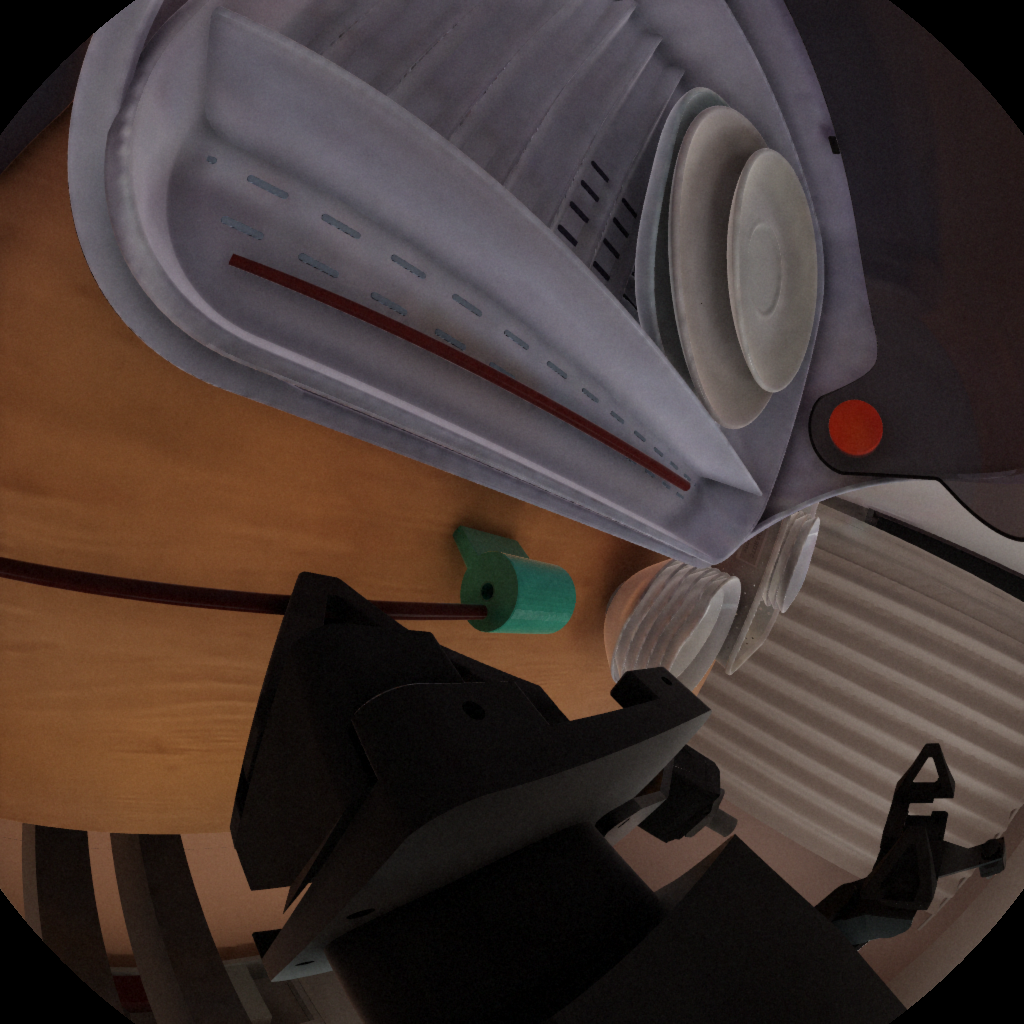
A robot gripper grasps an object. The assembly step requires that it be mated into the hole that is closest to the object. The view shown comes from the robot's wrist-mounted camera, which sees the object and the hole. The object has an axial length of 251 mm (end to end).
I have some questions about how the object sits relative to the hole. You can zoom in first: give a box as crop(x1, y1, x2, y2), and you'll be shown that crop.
crop(420, 570, 520, 670)
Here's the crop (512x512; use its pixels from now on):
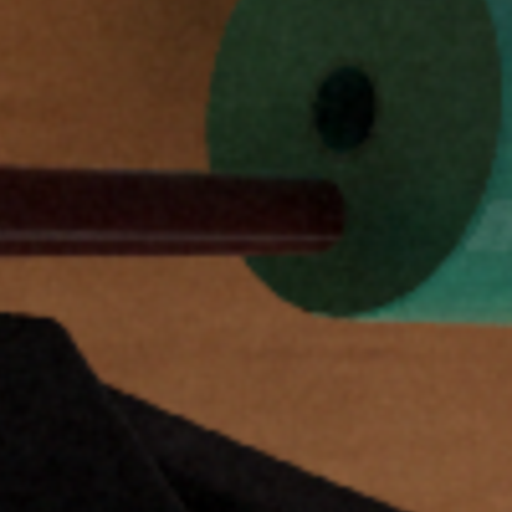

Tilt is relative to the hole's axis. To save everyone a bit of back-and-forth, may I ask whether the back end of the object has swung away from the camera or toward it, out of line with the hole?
Toward

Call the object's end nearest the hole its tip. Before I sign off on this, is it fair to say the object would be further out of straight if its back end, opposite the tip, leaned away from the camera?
No

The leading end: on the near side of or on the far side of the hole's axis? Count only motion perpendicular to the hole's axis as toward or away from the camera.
near side

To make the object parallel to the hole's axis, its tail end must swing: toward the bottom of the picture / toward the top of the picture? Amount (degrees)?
up, 3 degrees

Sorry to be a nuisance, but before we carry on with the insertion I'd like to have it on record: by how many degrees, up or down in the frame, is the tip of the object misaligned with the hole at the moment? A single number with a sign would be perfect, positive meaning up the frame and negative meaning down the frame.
+3°
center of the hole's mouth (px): (344, 109)
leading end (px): (316, 214)
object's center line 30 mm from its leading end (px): (40, 211)
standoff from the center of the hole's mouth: 4.3 mm
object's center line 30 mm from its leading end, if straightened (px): (22, 185)
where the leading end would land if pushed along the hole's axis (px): (353, 217)
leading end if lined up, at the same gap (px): (308, 104)
